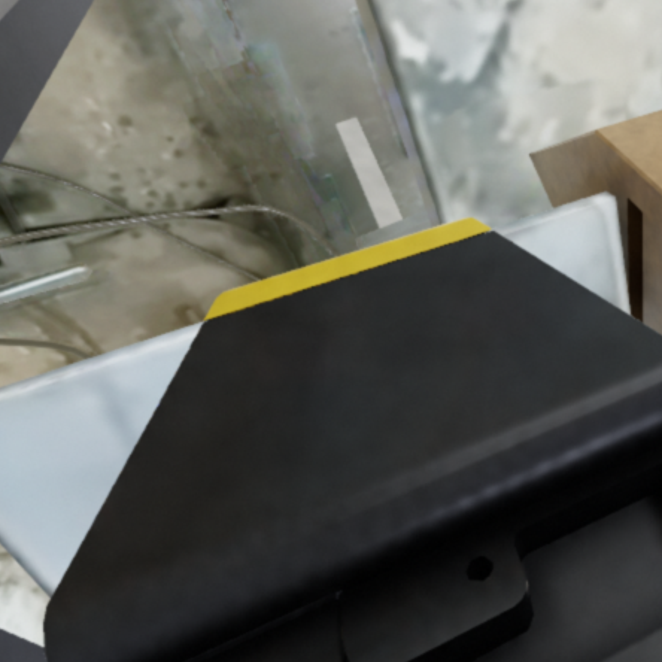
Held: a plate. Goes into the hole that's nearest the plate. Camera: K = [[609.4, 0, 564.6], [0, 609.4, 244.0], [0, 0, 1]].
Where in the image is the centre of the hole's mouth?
(635, 281)

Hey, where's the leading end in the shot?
(623, 275)

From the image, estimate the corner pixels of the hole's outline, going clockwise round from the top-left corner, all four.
(627, 196), (642, 212), (642, 353), (629, 336)

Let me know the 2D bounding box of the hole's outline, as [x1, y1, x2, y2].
[627, 196, 642, 353]

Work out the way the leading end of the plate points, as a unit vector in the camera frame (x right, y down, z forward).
[0.91, -0.32, 0.28]

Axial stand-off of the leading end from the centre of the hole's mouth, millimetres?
1.3 mm

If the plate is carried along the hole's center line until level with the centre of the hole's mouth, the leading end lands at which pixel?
(628, 273)

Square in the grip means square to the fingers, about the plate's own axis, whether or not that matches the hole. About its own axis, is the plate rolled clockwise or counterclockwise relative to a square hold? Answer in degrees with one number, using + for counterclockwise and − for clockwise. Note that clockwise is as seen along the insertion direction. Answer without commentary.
17

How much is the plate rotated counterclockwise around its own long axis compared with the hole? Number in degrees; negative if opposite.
14

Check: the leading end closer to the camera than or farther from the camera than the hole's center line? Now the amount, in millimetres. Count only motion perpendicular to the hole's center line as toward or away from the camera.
farther, 2.5 mm

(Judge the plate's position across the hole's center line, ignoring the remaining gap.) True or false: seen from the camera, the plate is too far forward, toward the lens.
False

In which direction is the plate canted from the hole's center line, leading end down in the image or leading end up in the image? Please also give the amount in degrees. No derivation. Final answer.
0°

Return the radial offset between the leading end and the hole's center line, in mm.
3.4 mm
